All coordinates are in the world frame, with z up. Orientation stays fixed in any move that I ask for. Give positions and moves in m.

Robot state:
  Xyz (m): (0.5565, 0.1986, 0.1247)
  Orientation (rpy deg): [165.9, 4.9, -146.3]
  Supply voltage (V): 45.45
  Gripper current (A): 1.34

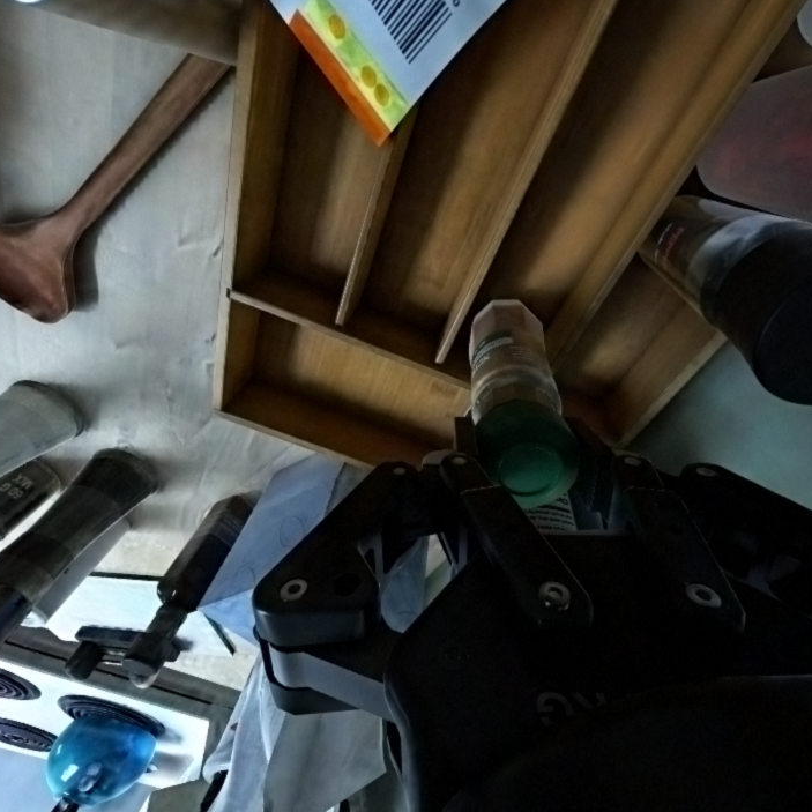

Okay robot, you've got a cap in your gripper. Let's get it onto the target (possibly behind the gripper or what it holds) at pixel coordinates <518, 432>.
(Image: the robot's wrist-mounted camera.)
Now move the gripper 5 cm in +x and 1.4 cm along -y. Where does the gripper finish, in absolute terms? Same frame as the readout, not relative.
(0.6065, 0.1846, 0.1247)
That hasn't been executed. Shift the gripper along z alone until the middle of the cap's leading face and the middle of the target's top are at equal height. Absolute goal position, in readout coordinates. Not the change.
(0.5565, 0.1986, 0.1145)
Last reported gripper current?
1.34 A
